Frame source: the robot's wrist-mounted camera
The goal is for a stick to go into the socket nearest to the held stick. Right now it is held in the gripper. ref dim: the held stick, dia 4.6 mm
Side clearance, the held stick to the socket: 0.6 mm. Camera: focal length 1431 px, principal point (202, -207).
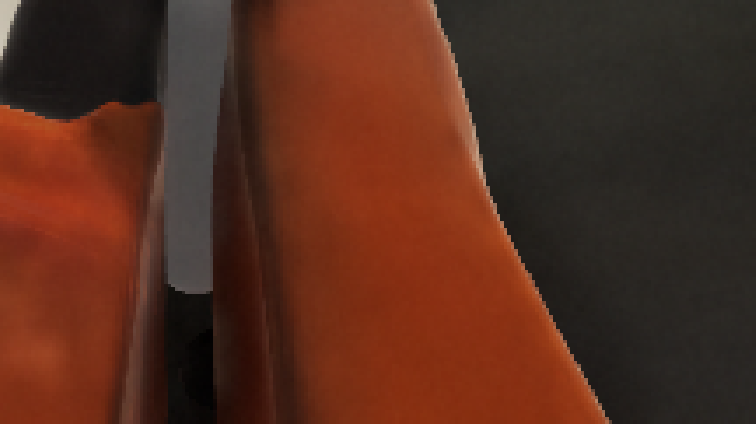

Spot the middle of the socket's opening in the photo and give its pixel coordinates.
(227, 365)
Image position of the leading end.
(195, 275)
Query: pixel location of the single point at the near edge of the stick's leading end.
(203, 307)
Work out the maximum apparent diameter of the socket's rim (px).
101 px
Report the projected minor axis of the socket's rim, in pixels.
83 px
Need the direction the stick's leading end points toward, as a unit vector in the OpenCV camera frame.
[-0.03, 0.86, 0.51]
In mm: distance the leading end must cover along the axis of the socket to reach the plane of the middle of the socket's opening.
8.0 mm
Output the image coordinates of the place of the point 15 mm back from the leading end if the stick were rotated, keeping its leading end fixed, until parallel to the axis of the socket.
(144, 75)
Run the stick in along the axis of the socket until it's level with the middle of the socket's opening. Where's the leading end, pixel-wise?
(219, 367)
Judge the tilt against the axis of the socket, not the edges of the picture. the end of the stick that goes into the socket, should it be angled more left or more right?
right
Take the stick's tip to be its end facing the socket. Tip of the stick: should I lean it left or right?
Right.
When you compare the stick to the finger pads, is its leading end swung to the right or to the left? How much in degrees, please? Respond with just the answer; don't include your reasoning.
0 deg
